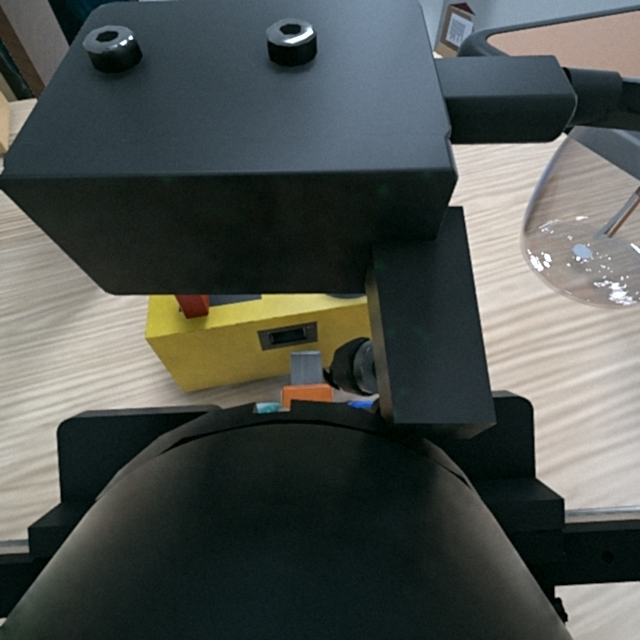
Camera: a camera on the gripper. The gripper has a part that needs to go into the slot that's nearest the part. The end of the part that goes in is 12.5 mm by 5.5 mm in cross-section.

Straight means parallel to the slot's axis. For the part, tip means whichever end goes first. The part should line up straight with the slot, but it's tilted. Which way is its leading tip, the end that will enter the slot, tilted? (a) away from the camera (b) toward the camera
b

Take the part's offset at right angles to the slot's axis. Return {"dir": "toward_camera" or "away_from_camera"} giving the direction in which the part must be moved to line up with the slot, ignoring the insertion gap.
{"dir": "toward_camera"}

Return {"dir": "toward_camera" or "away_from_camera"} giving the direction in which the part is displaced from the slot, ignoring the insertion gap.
{"dir": "away_from_camera"}

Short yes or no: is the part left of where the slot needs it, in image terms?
No

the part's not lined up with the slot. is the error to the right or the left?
to the right

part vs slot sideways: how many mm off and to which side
5.7 mm, right

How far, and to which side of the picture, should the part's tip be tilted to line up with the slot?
8.6° to the left

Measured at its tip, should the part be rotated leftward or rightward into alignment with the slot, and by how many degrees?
Leftward, 8.6°

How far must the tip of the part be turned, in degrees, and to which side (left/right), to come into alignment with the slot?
8.6 degrees, left
